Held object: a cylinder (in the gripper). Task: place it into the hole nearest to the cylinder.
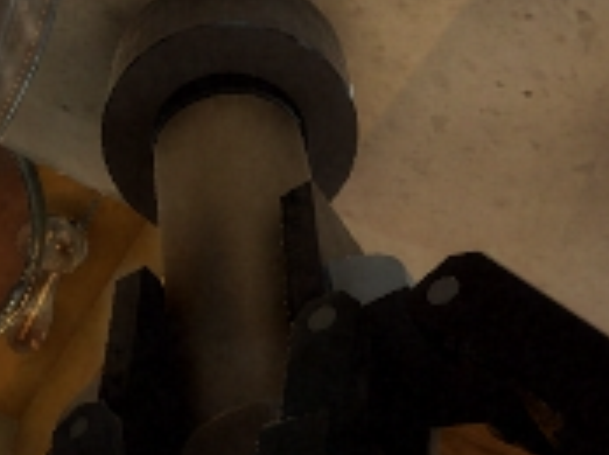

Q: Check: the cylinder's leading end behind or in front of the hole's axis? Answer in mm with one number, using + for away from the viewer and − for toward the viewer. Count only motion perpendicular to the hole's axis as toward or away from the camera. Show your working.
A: Leading end at (227, 147), hole at (228, 142)
Gap along the axis ≈ 4.8 mm
Pushed straight in, it lands at (227, 136)
Its miss has a component of 6.2 px toward the viewer
Scale that way ≈ 3.95 px/mm
Offset = 6.2 / 3.95 = 1.6 mm
=> -1.6
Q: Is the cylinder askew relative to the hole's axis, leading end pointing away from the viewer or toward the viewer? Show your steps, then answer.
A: If it were straight, the cylinder would be seen about 30° from end-on
It's seen about 41° from end-on
Its tail end leans 41 - 30 = 11° away from the viewer, so its leading end points toward the viewer
=> toward
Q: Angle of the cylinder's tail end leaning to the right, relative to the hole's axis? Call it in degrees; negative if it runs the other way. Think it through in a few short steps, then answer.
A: Leading end at (227, 147)
50 mm back along its center line: (256, 321)
If it were straight, that would be at (227, 285)
The difference has a component of 29.5 px to the right
At about 5.51 px/mm, that's 29.5 / 5.51 = 5.4 mm
Its tail end leans asin(5.4 / 50) = 6° that way, so its leading end points to the left
=> 6
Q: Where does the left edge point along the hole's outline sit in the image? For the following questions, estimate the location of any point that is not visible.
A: (150, 143)
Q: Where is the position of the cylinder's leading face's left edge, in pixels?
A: (151, 152)
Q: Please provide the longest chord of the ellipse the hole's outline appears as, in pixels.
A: 157 px
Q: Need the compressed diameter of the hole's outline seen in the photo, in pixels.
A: 135 px
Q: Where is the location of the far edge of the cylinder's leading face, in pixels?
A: (225, 202)
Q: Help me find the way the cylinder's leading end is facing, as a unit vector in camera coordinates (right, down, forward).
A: [-0.05, -0.69, 0.72]
